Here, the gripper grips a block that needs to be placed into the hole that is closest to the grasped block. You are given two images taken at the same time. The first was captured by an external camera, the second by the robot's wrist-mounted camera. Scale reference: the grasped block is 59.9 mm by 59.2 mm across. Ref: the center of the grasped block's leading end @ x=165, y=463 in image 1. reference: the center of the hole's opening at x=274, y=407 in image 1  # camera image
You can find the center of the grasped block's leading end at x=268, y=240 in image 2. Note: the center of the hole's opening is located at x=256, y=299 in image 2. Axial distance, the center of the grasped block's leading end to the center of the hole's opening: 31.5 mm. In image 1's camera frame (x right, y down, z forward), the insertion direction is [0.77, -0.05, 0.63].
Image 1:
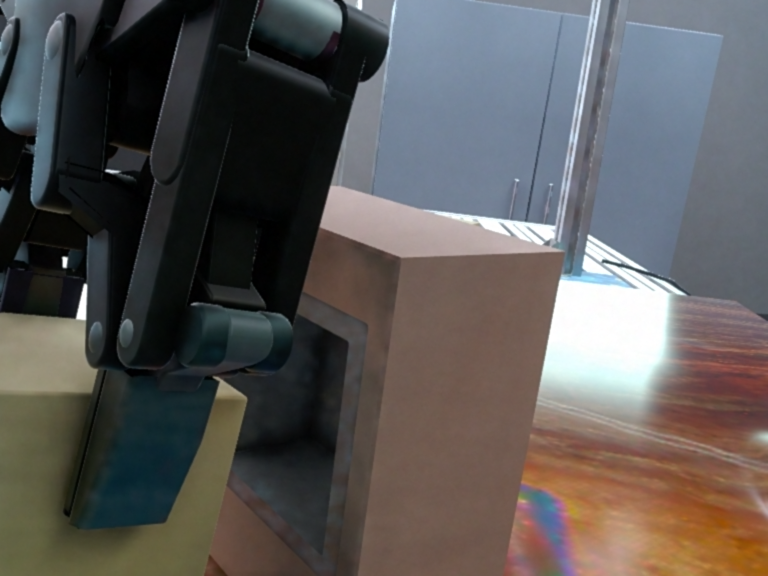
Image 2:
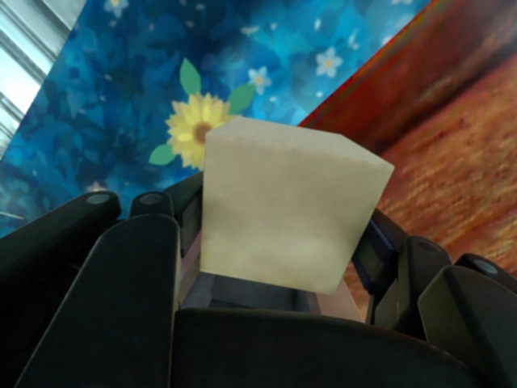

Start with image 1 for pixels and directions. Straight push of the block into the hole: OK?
Not yet. Swing the block's rear end 9° down in the image and 6° away from the camera, pivoting on its leading end. Shift the block 9.4 mm up in the image and 5.8 mm toward the camera. Then slide it straight in.
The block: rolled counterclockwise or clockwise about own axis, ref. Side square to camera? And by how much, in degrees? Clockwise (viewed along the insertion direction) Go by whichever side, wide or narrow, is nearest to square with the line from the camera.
clockwise, 25°
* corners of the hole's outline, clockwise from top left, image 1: x=232, y=277, x=349, y=341, x=322, y=557, x=217, y=457
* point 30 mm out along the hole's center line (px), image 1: x=174, y=425
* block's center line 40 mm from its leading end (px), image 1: x=2, y=471
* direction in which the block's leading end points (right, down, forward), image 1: [0.73, 0.12, 0.68]
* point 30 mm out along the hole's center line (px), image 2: x=266, y=253
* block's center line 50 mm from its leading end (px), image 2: x=288, y=156
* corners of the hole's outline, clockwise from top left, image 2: x=217, y=257, x=302, y=275, x=322, y=371, x=178, y=339
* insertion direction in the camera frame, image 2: [-0.19, 0.94, 0.27]
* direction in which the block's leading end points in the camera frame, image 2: [-0.16, 0.88, 0.44]
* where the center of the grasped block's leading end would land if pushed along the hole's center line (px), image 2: x=258, y=285
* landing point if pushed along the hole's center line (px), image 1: x=269, y=441
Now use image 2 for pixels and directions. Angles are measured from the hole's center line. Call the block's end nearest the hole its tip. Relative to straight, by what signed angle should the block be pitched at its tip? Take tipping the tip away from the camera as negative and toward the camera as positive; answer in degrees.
+11°
